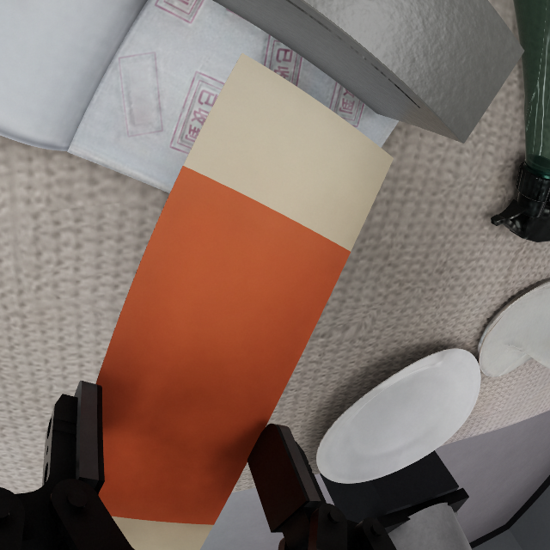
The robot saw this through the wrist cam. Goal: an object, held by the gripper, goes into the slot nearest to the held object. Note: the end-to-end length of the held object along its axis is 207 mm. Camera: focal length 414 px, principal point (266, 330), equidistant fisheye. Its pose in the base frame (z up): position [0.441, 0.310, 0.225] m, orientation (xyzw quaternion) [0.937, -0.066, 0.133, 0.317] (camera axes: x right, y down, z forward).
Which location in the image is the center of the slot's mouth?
(358, 53)

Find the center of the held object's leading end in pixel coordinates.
(327, 107)

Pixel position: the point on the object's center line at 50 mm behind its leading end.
(263, 240)

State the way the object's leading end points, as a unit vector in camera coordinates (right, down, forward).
[0.42, -0.89, -0.17]

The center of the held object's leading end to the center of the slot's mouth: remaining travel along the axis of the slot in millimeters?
25 mm

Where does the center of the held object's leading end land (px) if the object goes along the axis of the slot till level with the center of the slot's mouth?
(365, 51)

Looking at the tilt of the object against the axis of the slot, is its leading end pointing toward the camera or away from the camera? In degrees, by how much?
Away, 14°

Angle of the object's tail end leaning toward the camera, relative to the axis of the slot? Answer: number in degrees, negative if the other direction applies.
14

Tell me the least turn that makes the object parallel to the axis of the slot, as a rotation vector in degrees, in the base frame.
[12, -9, -1]

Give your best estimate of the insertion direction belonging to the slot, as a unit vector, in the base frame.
[0.58, 0.82, 0.00]

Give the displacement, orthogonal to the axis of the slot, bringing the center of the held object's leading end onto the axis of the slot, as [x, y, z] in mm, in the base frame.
[1.2, -0.8, -6.9]

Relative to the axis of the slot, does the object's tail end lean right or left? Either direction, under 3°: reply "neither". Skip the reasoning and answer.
Right

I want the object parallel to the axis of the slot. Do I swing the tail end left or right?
Left

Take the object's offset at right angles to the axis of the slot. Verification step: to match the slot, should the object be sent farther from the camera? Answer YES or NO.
YES
